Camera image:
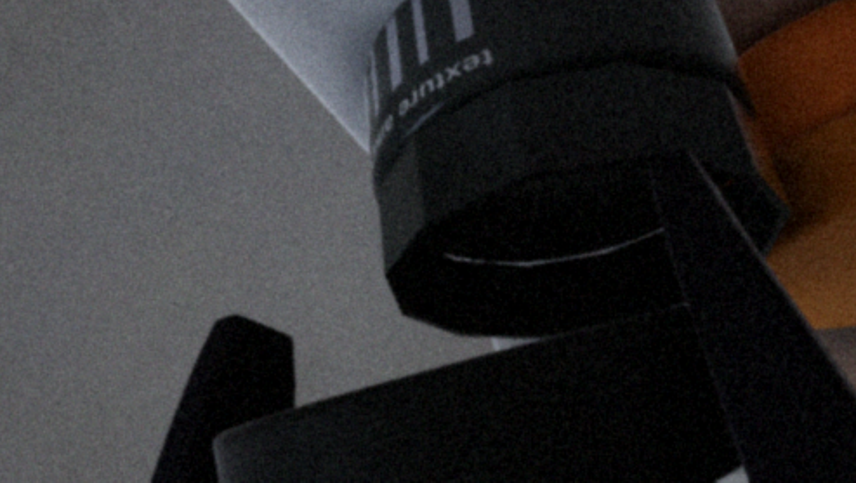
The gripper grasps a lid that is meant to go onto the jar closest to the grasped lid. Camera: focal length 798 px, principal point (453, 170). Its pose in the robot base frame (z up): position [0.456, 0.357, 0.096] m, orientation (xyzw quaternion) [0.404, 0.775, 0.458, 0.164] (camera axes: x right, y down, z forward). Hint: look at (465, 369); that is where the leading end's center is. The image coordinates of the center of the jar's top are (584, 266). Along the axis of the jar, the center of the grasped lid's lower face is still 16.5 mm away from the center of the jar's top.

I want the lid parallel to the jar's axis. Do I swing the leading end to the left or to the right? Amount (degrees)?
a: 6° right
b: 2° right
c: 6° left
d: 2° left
a
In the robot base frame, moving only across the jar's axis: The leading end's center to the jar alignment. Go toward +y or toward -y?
+y
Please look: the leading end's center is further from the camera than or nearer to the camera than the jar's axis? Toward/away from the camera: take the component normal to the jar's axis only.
Nearer
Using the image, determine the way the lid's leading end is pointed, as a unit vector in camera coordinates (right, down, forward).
[-0.25, -0.93, 0.26]
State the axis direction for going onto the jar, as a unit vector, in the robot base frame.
[0.00, 0.00, -1.00]
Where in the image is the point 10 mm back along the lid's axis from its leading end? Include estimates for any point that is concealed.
(483, 438)
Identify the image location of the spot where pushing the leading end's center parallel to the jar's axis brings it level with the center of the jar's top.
(452, 268)
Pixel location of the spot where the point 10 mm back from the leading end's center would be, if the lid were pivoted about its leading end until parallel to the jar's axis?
(474, 438)
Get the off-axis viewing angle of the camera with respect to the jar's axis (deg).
67
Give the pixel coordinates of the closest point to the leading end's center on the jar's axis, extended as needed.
(605, 363)
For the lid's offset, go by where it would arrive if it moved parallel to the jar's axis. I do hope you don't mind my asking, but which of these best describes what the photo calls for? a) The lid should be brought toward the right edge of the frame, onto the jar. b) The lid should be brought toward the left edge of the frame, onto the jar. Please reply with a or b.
a
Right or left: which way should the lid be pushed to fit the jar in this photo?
It should be pushed to the right.
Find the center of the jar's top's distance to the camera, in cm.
13.5 cm
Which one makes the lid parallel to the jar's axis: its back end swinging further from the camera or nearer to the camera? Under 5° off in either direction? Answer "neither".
Nearer
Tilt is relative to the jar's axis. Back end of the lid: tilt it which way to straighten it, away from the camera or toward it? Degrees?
Toward the camera, 17°
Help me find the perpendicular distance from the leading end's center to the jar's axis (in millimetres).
22
